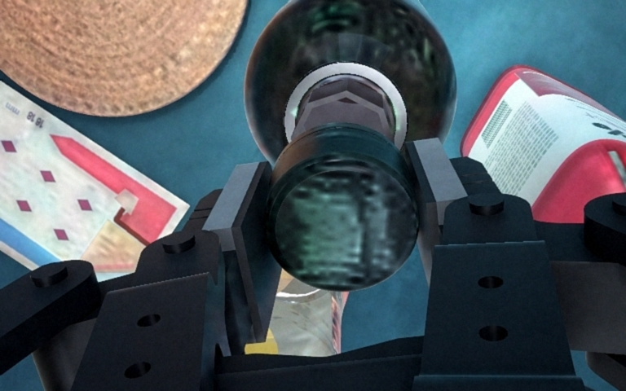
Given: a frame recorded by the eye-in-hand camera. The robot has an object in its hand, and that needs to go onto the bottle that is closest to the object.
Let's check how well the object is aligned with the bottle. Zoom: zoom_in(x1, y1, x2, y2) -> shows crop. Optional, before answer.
zoom_in(190, 20, 490, 320)
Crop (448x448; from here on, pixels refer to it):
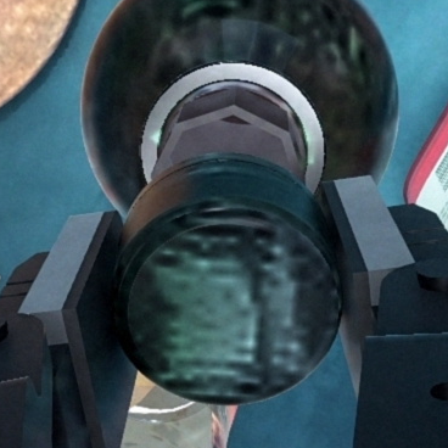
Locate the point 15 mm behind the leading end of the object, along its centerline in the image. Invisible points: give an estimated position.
x=226, y=300
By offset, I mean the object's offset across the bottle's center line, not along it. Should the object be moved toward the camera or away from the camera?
toward the camera
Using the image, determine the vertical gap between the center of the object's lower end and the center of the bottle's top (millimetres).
18 mm
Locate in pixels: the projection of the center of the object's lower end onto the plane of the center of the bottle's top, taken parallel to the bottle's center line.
x=229, y=211
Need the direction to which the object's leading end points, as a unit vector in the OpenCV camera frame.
[0.03, -0.43, 0.90]
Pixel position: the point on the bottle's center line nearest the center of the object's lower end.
x=222, y=218
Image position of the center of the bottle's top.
x=227, y=182
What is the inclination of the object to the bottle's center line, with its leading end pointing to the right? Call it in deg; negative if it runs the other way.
-3.3
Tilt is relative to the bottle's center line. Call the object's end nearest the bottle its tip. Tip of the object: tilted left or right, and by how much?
Left by 3.3°
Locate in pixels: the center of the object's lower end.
x=225, y=250
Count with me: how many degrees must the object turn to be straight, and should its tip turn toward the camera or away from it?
4.1 degrees, away from the camera.
